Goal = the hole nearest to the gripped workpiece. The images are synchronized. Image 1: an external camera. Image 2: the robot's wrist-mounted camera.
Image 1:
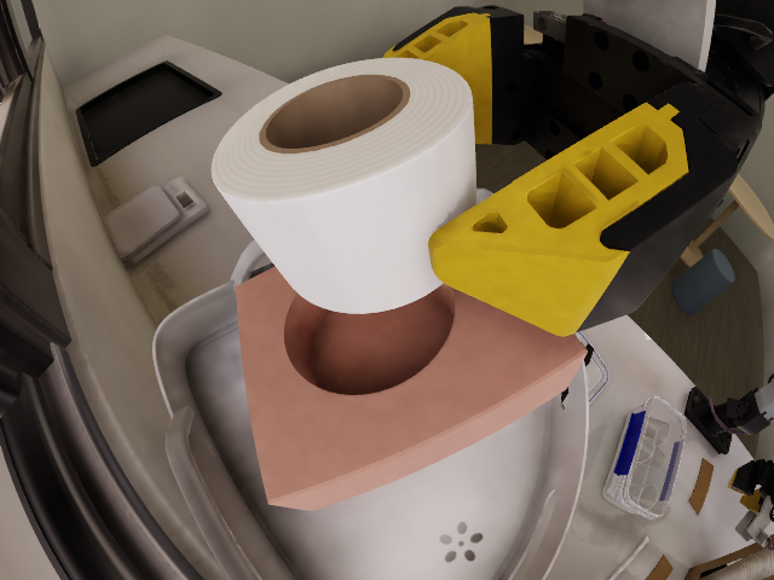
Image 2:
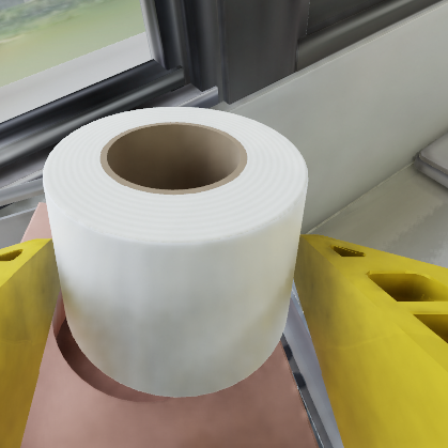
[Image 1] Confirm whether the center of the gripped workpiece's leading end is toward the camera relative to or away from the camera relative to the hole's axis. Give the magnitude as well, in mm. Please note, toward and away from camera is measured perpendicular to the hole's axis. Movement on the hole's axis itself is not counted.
away, 8 mm
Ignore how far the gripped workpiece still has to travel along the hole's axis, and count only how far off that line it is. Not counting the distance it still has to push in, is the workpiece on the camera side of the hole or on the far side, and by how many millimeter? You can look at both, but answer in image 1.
On the far side, 8 mm.
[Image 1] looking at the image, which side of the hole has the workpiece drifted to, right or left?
right
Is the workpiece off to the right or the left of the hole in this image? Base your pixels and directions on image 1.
The right
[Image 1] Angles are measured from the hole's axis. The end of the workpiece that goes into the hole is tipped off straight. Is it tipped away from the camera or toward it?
away
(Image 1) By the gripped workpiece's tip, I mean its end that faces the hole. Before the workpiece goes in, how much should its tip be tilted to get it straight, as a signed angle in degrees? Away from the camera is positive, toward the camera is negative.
-7°
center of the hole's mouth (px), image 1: (364, 310)
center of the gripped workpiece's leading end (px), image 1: (373, 224)
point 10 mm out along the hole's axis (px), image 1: (355, 293)
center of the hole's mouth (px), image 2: (143, 299)
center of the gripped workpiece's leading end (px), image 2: (174, 275)
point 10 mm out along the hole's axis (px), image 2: (146, 278)
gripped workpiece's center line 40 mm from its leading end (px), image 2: (173, 158)
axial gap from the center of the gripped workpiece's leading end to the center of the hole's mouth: 28 mm
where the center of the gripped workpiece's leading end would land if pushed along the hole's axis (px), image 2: (164, 339)
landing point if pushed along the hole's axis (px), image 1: (393, 280)
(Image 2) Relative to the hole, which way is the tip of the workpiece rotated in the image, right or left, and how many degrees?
Right, 7 degrees
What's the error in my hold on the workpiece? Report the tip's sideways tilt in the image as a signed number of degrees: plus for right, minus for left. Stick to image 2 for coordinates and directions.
7°
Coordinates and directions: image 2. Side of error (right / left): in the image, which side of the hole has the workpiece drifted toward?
Right
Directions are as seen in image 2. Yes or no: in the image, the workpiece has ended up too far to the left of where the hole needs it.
No
